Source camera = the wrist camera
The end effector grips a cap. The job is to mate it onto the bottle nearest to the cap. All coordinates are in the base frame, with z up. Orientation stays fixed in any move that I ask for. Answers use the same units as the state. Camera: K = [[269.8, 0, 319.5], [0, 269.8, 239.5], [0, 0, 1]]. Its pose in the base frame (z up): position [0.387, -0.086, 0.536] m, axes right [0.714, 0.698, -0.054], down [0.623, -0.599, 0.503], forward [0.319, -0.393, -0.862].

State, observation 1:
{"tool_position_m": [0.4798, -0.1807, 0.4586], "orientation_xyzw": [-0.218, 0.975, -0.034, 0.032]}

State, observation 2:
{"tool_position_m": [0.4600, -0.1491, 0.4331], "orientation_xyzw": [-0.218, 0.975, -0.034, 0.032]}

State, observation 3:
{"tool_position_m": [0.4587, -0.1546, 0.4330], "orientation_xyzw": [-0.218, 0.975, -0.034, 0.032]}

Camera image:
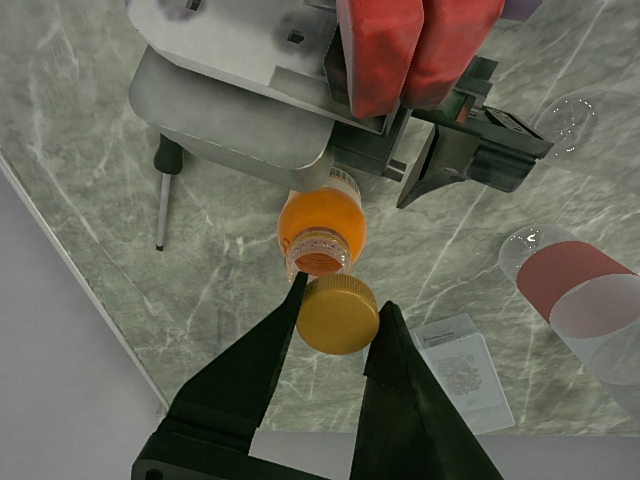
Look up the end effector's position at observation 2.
[0.4600, -0.1491, 0.4331]
